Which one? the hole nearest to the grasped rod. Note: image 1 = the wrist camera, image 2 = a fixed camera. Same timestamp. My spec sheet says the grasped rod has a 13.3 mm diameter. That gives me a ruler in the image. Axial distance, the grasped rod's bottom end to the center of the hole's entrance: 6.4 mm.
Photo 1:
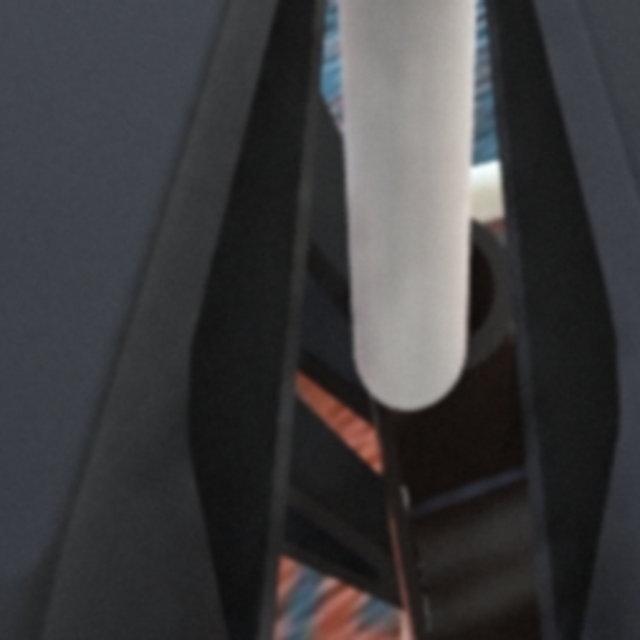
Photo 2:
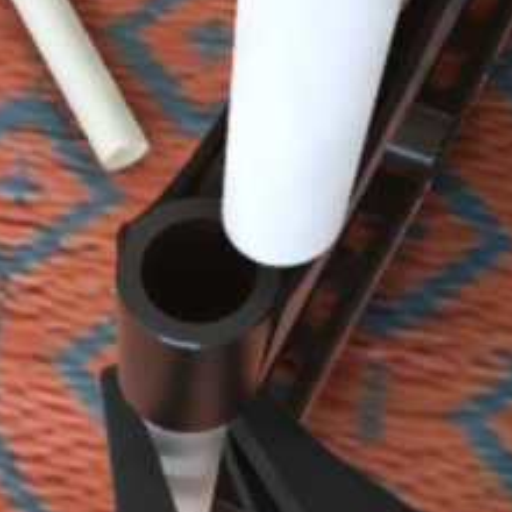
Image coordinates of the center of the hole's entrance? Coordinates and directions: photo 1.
(442, 287)
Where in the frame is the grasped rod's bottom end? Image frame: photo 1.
(410, 345)
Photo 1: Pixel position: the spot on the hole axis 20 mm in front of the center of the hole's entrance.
(443, 201)
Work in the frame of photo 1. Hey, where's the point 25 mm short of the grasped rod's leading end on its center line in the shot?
(409, 225)
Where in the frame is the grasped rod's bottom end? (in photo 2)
(282, 211)
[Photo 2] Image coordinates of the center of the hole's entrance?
(198, 270)
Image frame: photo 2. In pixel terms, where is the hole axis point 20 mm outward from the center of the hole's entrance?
(205, 200)
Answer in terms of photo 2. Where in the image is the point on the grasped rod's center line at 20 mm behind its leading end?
(295, 134)
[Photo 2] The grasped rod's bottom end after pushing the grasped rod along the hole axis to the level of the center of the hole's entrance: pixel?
(277, 233)
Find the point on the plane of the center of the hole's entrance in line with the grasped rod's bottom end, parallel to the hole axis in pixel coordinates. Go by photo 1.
(410, 371)
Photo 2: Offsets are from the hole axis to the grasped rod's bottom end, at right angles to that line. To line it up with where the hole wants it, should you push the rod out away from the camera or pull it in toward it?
Pull in
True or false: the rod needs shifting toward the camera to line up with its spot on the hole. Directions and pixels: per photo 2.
True
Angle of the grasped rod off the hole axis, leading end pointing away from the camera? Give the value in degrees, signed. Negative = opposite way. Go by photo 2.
1.2
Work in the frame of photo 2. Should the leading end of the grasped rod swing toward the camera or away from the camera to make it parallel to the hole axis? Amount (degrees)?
1.2° toward
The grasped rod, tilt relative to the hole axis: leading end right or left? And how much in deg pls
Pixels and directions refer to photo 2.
1.1° right
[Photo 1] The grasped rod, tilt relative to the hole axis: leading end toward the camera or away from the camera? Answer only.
Toward
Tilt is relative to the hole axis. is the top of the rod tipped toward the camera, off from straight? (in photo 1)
no
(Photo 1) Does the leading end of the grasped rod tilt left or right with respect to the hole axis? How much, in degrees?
0.3° left
